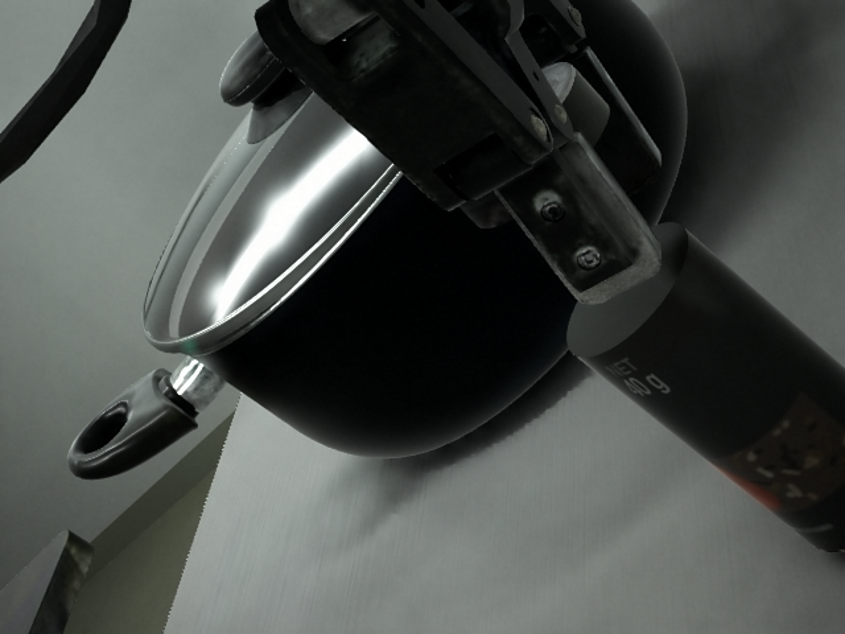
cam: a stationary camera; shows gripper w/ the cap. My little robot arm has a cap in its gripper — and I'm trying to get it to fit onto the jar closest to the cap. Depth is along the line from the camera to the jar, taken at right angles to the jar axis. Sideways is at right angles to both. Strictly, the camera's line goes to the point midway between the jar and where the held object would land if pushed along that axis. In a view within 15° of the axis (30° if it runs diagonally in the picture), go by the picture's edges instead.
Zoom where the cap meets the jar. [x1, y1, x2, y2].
[310, 0, 810, 500]
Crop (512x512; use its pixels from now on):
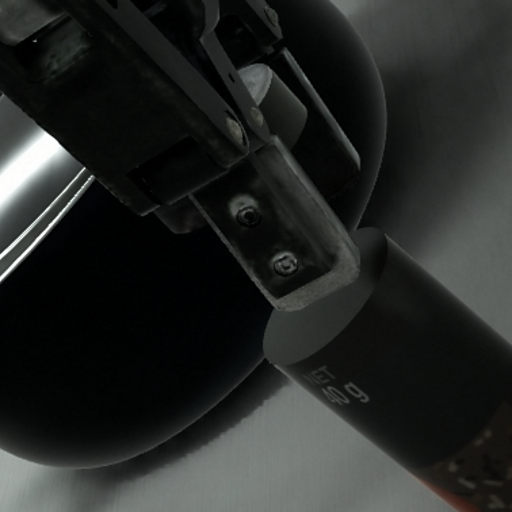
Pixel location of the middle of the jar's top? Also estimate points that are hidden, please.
(323, 295)
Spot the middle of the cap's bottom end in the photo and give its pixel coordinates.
(236, 167)
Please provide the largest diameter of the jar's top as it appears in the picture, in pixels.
172 px
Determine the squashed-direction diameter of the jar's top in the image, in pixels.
71 px
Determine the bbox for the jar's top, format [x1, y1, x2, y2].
[262, 227, 388, 364]
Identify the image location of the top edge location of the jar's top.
(380, 229)
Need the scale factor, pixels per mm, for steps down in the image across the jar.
4.3
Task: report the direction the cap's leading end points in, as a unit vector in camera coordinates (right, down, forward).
[0.68, 0.66, 0.32]
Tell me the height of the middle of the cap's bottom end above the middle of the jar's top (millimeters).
37.6 mm
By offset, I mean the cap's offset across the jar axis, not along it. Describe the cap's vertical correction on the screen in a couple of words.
Move it down
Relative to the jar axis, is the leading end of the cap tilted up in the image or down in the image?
Down
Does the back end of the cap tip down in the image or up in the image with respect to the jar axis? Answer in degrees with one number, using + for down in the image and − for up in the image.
-6
